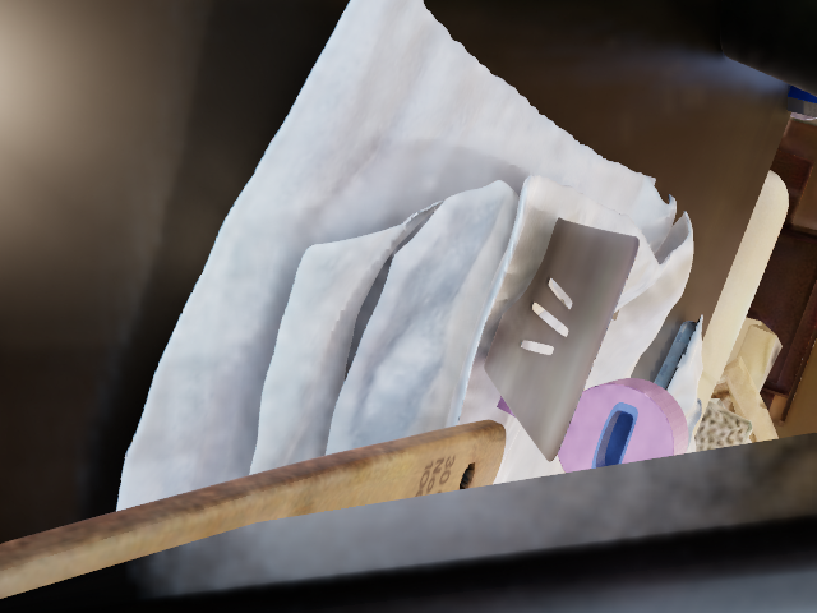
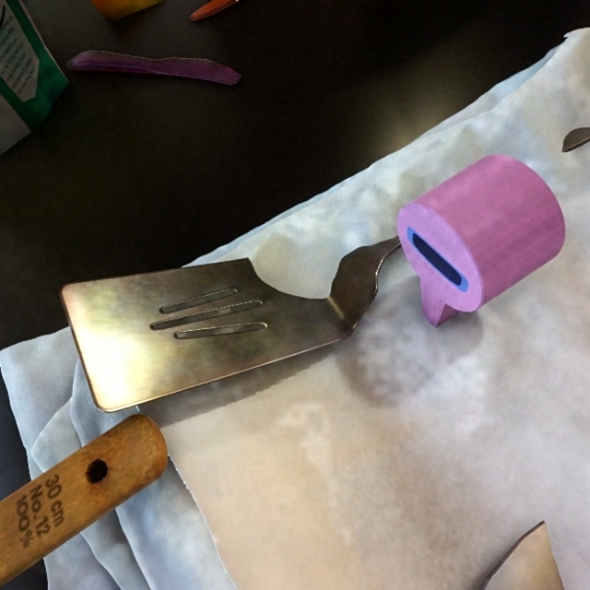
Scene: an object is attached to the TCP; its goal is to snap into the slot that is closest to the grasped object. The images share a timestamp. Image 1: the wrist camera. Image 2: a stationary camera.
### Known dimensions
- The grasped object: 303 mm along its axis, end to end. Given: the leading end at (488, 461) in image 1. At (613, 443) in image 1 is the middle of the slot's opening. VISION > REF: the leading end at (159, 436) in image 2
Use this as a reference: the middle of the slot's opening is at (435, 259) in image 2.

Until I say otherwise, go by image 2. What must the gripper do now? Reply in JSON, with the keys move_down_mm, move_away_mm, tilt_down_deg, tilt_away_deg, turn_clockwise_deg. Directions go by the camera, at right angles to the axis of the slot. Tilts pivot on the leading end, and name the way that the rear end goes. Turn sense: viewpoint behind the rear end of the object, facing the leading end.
{"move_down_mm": 0.3, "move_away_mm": -10.4, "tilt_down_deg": -1, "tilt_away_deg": -2, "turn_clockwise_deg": 0}
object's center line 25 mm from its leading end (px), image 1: (445, 475)
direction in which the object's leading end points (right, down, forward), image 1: [0.44, 0.01, 0.90]
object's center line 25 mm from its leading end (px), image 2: (89, 483)
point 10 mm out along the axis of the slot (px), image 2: (410, 276)
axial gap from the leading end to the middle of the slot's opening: 102.6 mm
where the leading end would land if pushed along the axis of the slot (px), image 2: (423, 266)
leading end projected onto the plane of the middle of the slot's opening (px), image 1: (592, 419)
